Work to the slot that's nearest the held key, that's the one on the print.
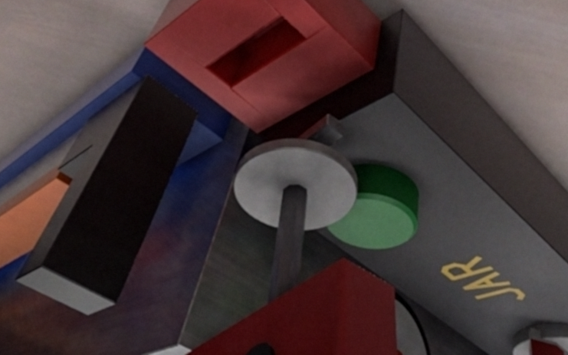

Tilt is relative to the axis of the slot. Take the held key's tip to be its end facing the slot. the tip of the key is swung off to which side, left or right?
left

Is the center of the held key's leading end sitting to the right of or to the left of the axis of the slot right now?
right

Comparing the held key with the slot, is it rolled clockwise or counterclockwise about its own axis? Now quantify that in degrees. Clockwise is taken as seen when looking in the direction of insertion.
counterclockwise, 5.7°

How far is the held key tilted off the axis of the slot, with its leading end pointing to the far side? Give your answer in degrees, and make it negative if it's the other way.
6.5

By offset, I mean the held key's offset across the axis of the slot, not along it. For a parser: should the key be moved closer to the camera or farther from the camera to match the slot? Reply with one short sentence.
It should be moved closer to the camera.
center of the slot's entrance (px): (253, 53)
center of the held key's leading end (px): (301, 142)
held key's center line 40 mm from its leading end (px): (283, 300)
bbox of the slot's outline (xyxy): [206, 16, 304, 86]
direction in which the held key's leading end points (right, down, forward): [0.01, -0.65, 0.76]
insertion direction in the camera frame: [0.12, -0.71, 0.69]
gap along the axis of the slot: 17.5 mm
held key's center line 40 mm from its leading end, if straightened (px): (260, 307)
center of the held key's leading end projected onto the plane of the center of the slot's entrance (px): (314, 90)
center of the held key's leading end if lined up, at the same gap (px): (234, 105)
